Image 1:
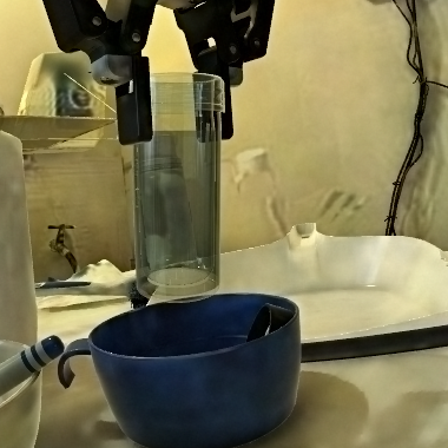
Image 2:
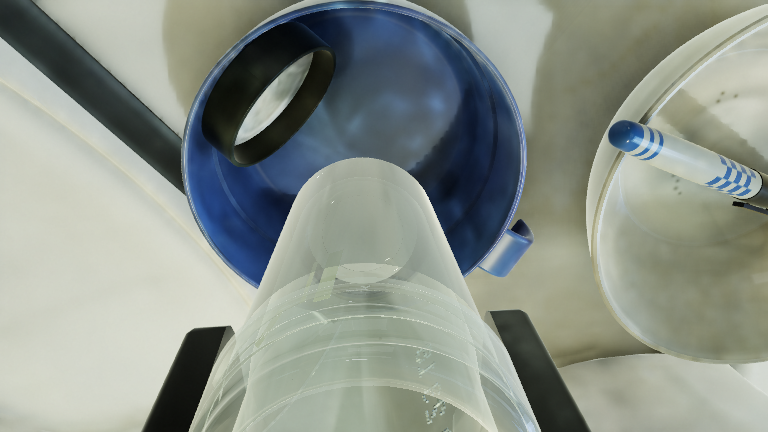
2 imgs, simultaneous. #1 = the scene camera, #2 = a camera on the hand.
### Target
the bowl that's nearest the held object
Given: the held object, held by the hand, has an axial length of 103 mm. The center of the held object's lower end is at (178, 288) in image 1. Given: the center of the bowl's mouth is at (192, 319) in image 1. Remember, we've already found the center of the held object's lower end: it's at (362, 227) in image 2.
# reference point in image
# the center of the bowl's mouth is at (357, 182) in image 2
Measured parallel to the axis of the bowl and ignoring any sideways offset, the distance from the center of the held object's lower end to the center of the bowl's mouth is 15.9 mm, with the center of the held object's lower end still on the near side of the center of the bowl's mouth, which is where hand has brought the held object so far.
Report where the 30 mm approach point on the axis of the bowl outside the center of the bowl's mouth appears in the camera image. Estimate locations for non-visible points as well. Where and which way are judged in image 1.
(183, 260)
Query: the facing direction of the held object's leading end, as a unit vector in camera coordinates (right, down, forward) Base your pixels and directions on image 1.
[-0.01, 0.98, 0.22]
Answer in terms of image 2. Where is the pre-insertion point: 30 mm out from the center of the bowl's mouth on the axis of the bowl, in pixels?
(358, 232)
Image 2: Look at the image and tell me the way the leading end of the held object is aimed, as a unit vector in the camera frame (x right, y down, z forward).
[-0.04, -0.30, 0.95]
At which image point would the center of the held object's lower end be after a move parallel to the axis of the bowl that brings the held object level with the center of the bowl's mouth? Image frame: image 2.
(361, 201)
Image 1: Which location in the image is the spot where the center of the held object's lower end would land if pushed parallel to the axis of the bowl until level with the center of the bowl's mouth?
(183, 318)
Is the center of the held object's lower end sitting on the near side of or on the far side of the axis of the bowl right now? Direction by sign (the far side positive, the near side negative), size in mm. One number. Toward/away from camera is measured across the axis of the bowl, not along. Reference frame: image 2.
6.8
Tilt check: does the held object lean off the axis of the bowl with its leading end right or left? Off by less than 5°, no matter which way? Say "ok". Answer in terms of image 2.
ok
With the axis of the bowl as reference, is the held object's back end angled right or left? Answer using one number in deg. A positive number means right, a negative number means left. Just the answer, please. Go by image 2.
0
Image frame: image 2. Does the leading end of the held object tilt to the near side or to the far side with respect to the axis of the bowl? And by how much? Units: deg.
far side, 12°
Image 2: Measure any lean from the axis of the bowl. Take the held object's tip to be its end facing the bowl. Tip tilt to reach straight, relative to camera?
12° toward the camera.
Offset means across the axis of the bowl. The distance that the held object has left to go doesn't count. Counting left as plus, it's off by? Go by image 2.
-1.2 mm
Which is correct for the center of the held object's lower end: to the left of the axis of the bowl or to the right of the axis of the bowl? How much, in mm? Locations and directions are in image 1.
left, 4.6 mm
